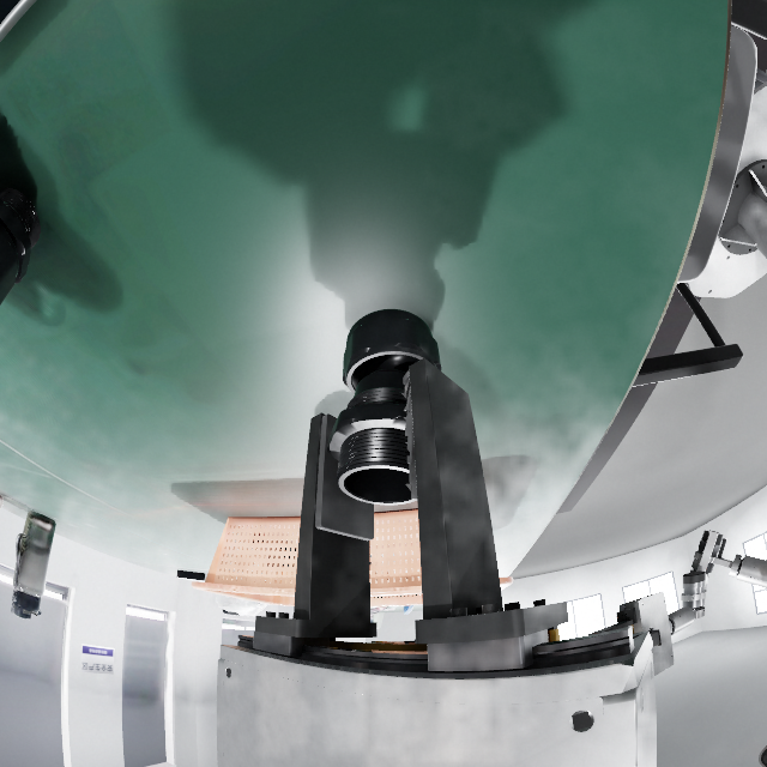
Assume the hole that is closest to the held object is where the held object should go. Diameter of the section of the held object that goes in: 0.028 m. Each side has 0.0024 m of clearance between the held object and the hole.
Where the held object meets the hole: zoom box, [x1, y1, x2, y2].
[290, 310, 490, 510]
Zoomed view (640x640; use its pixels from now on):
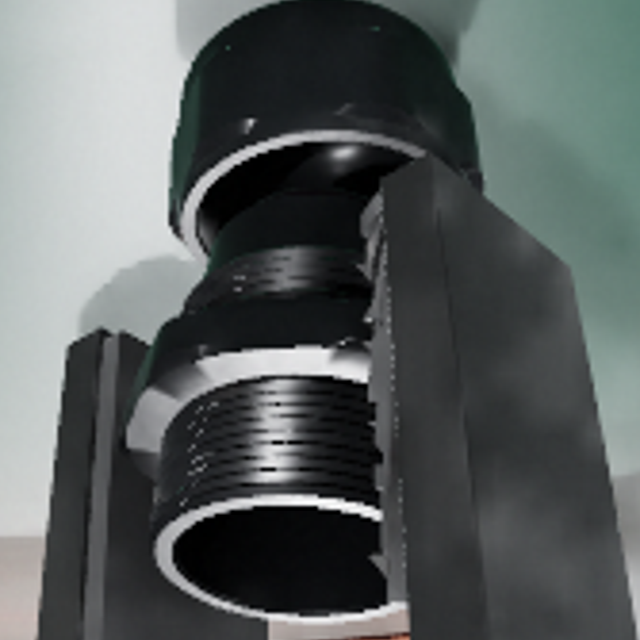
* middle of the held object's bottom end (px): (320, 240)
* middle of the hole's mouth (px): (326, 225)
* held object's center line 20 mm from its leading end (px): (312, 369)
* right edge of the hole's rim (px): (454, 218)
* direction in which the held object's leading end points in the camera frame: [0.06, -0.75, 0.66]
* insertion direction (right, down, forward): [-0.03, -0.81, 0.58]
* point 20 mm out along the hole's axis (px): (334, 359)
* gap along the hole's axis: 2.5 mm
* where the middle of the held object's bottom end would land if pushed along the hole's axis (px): (319, 224)
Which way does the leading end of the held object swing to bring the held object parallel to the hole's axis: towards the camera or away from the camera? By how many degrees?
6 deg towards
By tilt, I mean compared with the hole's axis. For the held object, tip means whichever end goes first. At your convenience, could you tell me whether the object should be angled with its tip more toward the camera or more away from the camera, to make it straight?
Toward
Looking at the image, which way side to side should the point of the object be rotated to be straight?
Left
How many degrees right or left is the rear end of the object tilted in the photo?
5° left.
